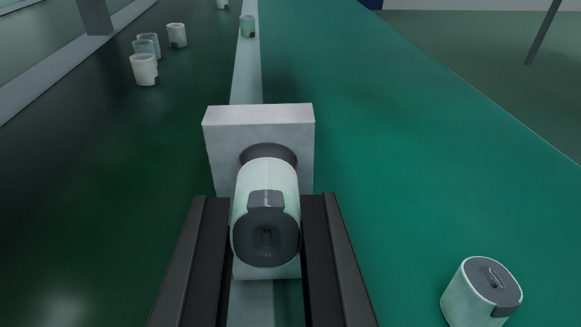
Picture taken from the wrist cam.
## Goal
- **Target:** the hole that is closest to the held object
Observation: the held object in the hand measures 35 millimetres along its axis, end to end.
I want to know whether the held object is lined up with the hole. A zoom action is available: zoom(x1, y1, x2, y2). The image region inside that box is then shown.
zoom(160, 90, 370, 300)
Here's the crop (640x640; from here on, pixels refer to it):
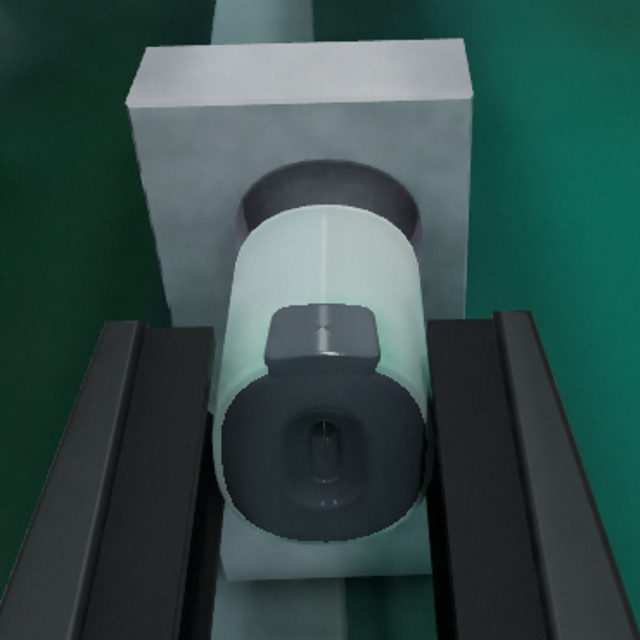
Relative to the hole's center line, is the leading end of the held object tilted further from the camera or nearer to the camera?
further
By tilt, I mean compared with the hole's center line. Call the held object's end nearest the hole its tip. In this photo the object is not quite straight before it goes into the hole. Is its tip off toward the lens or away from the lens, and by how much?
Away from the lens, 8°
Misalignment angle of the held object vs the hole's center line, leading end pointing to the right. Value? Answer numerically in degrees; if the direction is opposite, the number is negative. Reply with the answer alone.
-1
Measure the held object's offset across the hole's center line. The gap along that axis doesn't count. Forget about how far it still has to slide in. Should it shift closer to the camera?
Yes
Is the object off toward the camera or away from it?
away
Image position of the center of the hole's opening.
[329, 244]
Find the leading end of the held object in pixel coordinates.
[327, 293]
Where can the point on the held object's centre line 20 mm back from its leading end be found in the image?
[326, 377]
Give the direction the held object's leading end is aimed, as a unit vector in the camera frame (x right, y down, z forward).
[-0.05, -0.48, 0.88]
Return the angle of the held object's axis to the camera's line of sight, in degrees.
33
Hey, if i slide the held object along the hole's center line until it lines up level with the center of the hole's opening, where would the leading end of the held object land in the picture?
[328, 265]
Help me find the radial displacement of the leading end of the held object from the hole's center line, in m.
0.004
